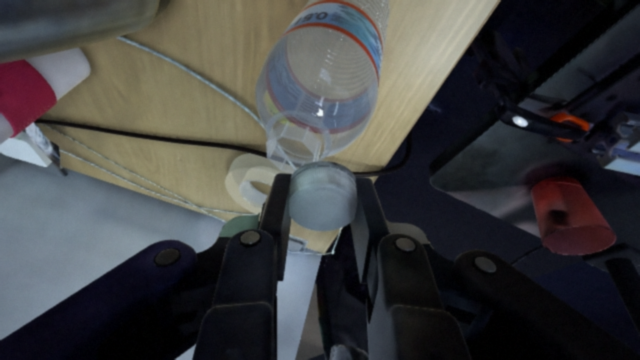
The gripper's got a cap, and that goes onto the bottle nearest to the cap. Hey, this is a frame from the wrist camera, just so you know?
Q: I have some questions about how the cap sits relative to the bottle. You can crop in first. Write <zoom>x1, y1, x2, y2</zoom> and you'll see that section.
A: <zoom>250, 100, 470, 320</zoom>
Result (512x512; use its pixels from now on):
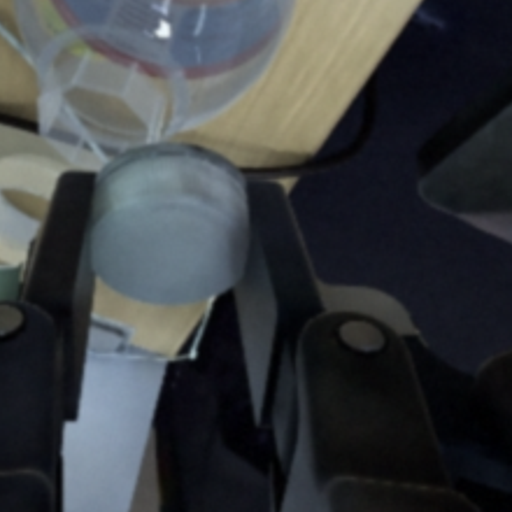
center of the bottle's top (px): (96, 130)
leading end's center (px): (169, 205)
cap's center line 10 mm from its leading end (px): (170, 246)
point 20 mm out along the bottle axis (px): (60, 214)
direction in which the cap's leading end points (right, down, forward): [0.00, -0.67, 0.74]
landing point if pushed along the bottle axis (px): (179, 169)
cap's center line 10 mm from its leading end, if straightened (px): (157, 250)
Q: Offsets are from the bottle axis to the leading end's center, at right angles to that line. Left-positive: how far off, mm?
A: -17 mm
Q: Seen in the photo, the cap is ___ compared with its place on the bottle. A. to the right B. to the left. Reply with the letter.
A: A
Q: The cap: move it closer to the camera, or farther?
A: Closer
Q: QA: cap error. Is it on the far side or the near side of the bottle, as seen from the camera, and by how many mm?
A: Far side, 2 mm
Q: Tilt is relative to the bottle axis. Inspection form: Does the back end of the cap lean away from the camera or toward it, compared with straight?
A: The back end leans 10° toward the camera.
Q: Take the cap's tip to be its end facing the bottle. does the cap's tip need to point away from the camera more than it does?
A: no
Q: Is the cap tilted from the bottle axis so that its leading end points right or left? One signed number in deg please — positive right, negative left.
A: -10
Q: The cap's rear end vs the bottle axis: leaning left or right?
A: right
